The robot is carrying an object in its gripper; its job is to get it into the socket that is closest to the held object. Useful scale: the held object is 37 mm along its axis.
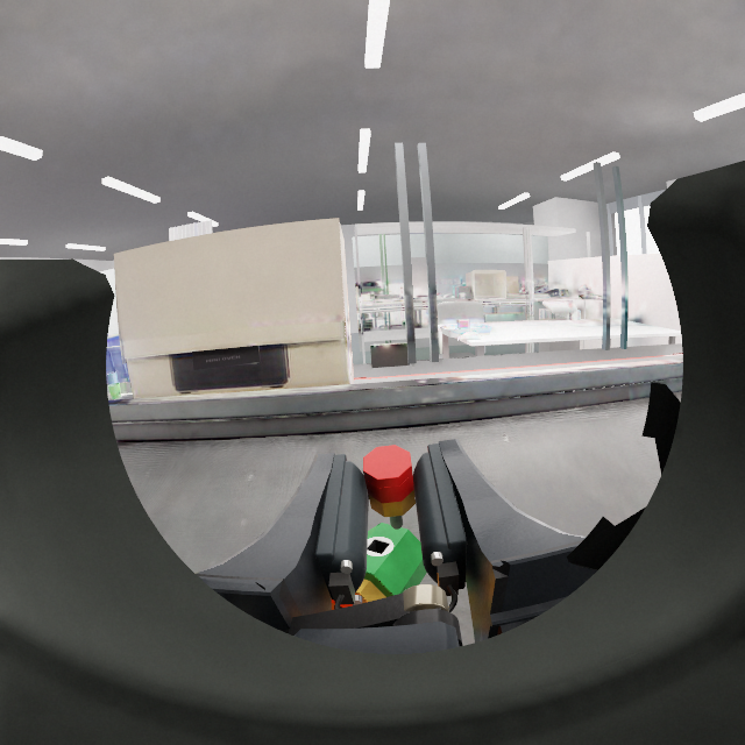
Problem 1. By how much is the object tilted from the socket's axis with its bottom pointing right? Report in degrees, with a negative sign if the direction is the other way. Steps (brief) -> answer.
Bottom at (397, 526)
30 mm back along its center line: (389, 475)
If it were straight, that would be at (394, 460)
The difference has a component of 6.7 px left
At about 2.83 px/mm, that's 6.7 / 2.83 = 2.4 mm
Its back end leans asin(2.4 / 30) = 5° that way, so its bottom points right
Final answer: 5
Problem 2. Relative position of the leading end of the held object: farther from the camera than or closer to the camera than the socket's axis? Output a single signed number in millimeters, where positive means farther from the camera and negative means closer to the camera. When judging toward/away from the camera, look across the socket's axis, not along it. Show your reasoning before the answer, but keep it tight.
Bottom at (397, 526), socket at (378, 546)
Gap along the axis ≈ 9.9 mm
Pushed straight in, it lands at (397, 544)
Its miss has a component of 0.1 px farther from the camera
Scale that way ≈ 1.5 px/mm
Offset = 0.1 / 1.5 = 0.1 mm
Final answer: 0.1
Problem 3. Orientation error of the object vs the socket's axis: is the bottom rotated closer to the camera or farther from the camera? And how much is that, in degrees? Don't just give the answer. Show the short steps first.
If it were straight, the object would be seen about 53° from end-on
It's seen about 36° from end-on
Its back end leans 53 - 36 = 17° closer to the camera, so its bottom points farther from the camera
Final answer: 17 degrees farther
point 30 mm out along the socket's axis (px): (373, 485)
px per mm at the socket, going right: 2.4
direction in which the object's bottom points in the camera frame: [0.14, 0.86, 0.50]
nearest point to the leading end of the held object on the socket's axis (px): (376, 527)
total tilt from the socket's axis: 18 degrees
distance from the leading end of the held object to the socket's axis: 8.2 mm
